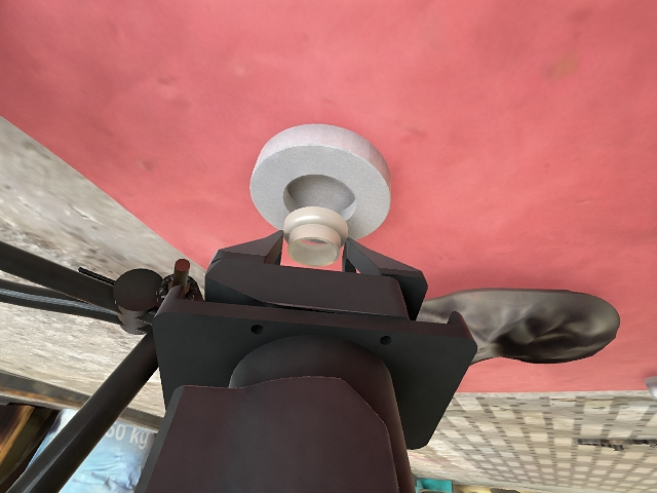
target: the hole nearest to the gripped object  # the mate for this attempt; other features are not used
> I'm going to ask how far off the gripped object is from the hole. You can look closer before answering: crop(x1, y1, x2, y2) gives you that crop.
crop(250, 140, 390, 280)
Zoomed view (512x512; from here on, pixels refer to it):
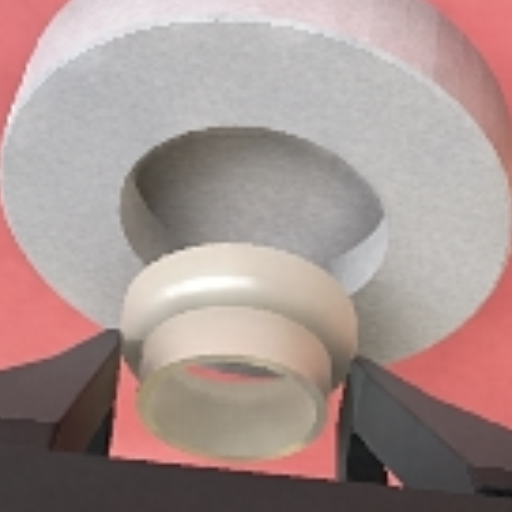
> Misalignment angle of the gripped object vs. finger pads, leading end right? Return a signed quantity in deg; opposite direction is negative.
1
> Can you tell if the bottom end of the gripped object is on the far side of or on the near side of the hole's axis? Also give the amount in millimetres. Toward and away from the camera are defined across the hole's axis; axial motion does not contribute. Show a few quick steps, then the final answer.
Leading end at (239, 320), hole at (252, 228)
Gap along the axis ≈ 8.7 mm
Pushed straight in, it lands at (246, 281)
Its miss has a component of 53.2 px to the far side
Scale that way ≈ 4.07 px/mm
Offset = 53.2 / 4.07 = 13.1 mm
=> Far side, 13.1 mm
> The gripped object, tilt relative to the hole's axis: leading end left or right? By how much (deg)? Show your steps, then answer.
Leading end at (239, 320)
10 mm back along its center line: (235, 370)
If it were straight, that would be at (231, 369)
The difference has a component of 4.7 px right
At about 6.32 px/mm, that's 4.7 / 6.32 = 0.7 mm
Its tail end leans asin(0.7 / 10) = 4° that way, so its leading end points left
=> Left, 4 deg
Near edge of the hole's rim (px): (270, 128)
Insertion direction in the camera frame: [0.11, -0.80, 0.59]
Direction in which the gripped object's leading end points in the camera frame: [0.04, -0.82, 0.58]
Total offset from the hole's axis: 13.1 mm
